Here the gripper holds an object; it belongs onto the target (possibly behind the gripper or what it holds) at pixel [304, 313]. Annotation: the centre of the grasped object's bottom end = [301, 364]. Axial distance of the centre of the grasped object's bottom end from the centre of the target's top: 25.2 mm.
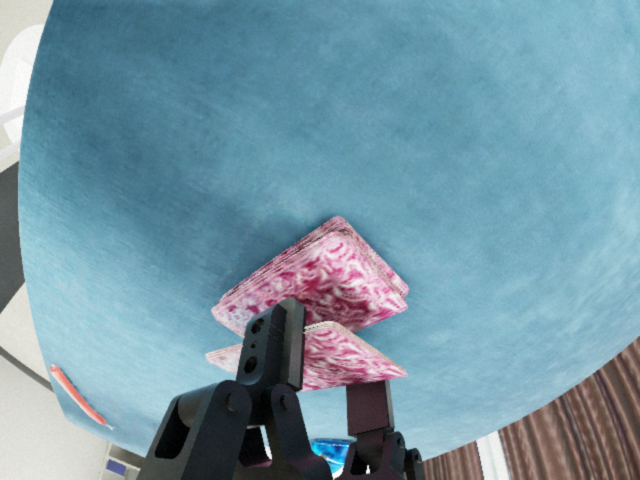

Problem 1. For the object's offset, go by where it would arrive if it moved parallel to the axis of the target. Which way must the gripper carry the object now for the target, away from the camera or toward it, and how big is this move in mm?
Toward the camera, 8.5 mm.
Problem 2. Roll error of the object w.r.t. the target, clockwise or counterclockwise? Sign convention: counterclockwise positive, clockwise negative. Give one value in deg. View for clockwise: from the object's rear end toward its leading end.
1
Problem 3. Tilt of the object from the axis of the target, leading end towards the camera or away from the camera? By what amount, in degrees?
towards, 11°
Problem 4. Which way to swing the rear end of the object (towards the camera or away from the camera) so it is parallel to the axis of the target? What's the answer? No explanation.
towards
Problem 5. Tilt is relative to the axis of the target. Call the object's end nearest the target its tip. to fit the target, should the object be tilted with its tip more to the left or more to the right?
left
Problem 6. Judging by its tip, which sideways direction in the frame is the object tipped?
Right
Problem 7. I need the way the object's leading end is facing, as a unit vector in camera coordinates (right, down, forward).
[0.13, -0.72, 0.69]
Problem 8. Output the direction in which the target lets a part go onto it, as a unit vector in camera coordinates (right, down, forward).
[0.02, -0.58, 0.82]
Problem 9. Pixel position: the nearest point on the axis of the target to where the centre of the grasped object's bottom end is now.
[301, 354]
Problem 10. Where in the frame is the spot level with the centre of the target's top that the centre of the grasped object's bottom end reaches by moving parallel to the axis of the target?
[304, 324]
